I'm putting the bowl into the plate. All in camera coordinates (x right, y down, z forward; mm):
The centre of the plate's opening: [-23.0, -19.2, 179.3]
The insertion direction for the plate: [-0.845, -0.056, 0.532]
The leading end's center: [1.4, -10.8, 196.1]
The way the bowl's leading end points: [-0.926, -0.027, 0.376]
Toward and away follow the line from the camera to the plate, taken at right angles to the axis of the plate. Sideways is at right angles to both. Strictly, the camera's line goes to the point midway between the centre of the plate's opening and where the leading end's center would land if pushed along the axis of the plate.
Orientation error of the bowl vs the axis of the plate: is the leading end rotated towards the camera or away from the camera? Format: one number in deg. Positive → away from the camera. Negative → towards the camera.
-10.2
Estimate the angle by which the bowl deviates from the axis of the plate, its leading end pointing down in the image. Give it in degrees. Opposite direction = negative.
1.0
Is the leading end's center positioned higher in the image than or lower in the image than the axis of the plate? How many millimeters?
9 mm lower
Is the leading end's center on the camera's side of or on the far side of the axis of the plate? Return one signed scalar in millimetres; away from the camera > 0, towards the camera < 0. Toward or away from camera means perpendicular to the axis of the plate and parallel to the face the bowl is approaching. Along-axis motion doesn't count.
27
